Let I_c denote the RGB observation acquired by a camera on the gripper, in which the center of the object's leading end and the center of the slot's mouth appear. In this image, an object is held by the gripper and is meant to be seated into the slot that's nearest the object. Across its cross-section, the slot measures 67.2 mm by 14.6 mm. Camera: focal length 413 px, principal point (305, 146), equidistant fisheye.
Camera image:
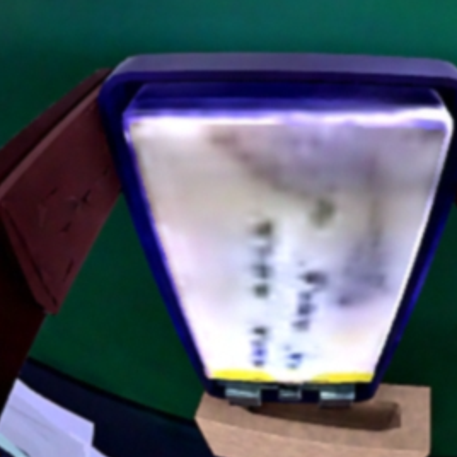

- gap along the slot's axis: 2 mm
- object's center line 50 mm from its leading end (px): (288, 341)
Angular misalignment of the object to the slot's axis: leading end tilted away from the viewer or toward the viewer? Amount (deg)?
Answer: away, 6°
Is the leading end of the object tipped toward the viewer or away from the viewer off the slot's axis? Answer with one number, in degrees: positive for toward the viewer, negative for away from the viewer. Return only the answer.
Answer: -6
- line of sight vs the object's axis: 20°
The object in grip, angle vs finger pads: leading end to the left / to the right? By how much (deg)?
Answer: 0°
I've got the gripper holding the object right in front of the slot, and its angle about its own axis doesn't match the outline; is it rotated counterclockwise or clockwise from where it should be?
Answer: It's rotated 10° counterclockwise from where it should be.
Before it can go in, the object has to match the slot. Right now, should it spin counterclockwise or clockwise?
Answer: clockwise
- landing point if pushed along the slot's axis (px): (289, 397)
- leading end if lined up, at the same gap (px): (318, 406)
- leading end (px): (289, 395)
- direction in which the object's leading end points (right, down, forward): [-0.02, 0.81, 0.58]
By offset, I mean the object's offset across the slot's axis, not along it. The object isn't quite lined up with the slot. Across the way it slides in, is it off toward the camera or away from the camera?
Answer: away
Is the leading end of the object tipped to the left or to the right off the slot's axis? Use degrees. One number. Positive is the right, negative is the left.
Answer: -1
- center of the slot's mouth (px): (318, 408)
